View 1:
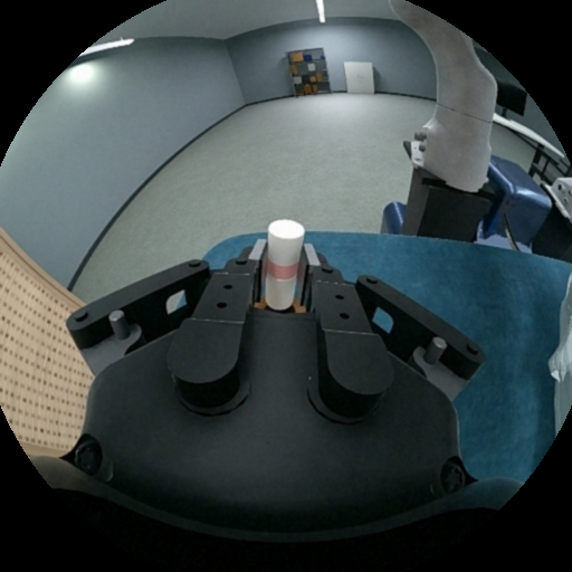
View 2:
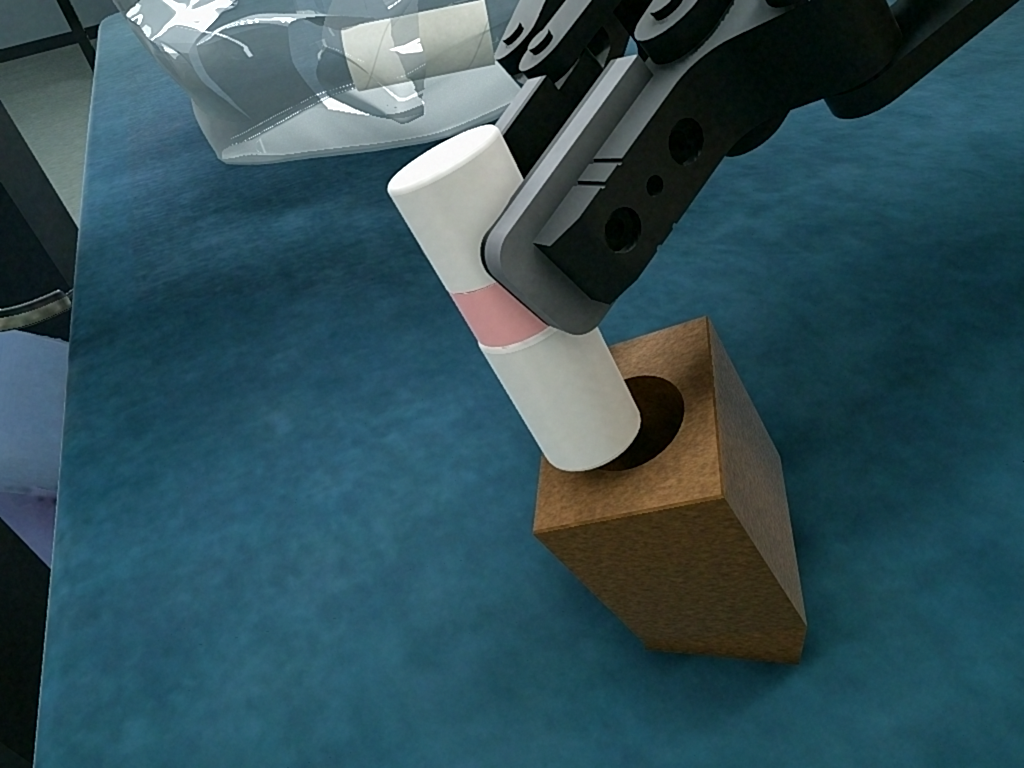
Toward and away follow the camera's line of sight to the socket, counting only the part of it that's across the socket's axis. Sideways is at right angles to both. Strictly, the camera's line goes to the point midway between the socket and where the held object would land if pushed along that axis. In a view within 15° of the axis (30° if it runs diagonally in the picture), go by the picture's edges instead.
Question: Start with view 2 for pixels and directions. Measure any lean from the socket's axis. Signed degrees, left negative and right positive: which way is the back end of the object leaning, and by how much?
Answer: +7°

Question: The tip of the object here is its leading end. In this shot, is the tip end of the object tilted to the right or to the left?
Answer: It's tilted to the left.

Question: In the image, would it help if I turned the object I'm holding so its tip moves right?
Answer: Yes

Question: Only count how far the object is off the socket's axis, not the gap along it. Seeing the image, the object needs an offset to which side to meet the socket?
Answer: The right

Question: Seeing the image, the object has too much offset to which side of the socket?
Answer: The left

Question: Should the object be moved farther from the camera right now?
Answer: Yes

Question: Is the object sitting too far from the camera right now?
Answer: No

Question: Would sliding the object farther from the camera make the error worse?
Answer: No

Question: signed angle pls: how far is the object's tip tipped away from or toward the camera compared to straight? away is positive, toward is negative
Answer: -9°
